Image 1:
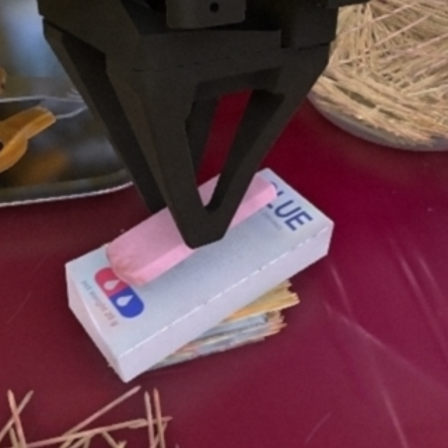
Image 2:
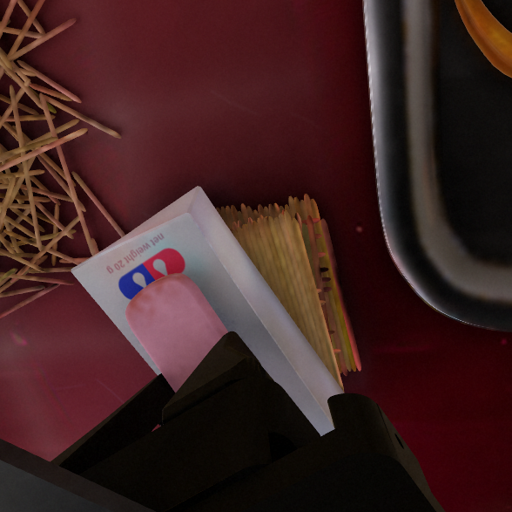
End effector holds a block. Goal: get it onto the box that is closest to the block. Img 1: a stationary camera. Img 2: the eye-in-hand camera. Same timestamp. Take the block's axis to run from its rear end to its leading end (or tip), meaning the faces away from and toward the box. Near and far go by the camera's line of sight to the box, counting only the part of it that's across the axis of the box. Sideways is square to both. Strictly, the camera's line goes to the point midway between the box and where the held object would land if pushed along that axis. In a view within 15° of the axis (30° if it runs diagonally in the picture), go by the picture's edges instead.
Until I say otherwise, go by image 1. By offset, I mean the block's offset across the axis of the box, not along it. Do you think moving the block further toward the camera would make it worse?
No

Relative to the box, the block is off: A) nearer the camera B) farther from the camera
B

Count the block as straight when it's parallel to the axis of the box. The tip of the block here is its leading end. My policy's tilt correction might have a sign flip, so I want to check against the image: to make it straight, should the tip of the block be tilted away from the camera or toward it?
The tip should be tilted away from the camera.

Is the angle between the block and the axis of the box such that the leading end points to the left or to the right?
right
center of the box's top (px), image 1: (198, 246)
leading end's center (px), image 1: (191, 229)
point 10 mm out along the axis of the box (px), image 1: (197, 229)
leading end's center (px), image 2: (211, 371)
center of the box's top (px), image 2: (218, 361)
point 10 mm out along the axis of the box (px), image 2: (209, 377)
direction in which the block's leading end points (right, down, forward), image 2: [0.13, -0.25, 0.96]
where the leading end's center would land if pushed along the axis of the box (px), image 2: (220, 355)
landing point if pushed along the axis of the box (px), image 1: (192, 246)
